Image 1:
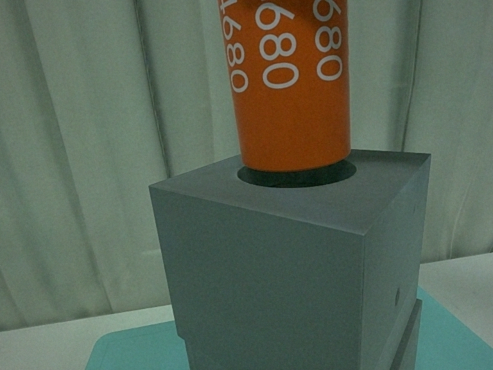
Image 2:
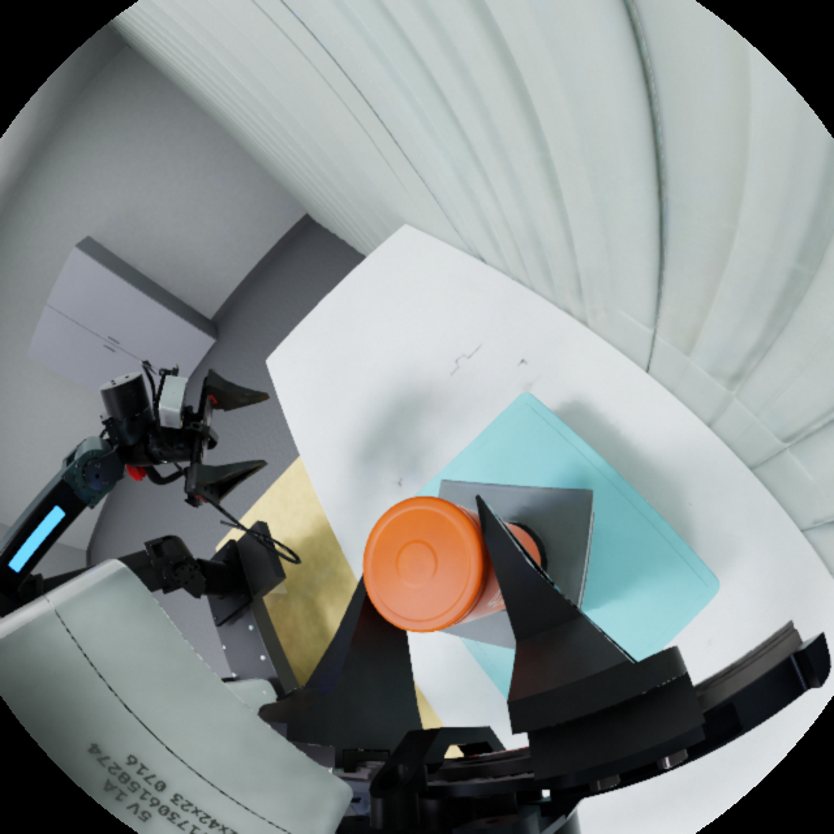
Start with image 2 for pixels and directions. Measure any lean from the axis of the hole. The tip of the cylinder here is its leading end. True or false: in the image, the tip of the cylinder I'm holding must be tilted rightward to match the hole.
False
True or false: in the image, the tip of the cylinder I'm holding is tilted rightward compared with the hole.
True
